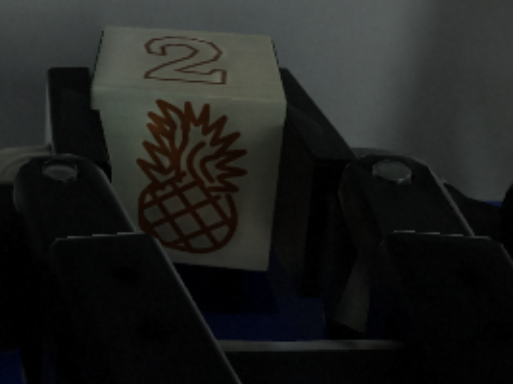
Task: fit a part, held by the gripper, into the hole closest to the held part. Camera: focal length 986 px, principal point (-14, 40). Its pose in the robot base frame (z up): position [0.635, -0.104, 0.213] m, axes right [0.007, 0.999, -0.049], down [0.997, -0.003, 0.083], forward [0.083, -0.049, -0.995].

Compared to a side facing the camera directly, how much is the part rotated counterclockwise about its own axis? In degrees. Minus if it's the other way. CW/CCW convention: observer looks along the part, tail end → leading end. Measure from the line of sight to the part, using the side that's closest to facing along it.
2
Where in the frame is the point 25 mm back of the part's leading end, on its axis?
(185, 84)
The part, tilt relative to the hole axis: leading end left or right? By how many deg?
Left, 1°
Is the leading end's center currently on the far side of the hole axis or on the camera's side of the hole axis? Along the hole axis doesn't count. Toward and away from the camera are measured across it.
Far side
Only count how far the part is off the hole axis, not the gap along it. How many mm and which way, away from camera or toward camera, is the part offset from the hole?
2.5 mm away from the camera.
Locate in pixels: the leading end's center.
(175, 217)
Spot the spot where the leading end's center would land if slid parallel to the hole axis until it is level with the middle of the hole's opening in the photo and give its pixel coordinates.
(173, 252)
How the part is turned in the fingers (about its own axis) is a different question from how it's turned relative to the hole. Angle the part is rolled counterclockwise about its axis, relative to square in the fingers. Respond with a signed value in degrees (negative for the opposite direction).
-10
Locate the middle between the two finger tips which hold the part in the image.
(162, 120)
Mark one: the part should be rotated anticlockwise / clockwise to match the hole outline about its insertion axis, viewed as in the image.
anticlockwise
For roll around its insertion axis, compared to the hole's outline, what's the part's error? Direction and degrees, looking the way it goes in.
Clockwise 8°
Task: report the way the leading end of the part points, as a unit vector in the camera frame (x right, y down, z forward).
[0.00, 0.94, 0.35]
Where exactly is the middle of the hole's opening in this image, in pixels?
(172, 260)
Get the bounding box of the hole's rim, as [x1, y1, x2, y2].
[80, 214, 281, 314]
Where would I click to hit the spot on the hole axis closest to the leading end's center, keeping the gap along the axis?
(174, 224)
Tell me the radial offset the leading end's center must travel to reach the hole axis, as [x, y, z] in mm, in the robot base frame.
[0.6, -0.5, 2.3]
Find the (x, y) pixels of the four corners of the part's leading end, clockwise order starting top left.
(96, 170), (256, 184), (269, 274), (82, 255)
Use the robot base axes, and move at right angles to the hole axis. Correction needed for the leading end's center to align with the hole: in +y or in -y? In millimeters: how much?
-y, 0.5 mm
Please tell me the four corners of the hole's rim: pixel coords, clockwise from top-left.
(80, 214), (243, 215), (281, 314), (88, 312)
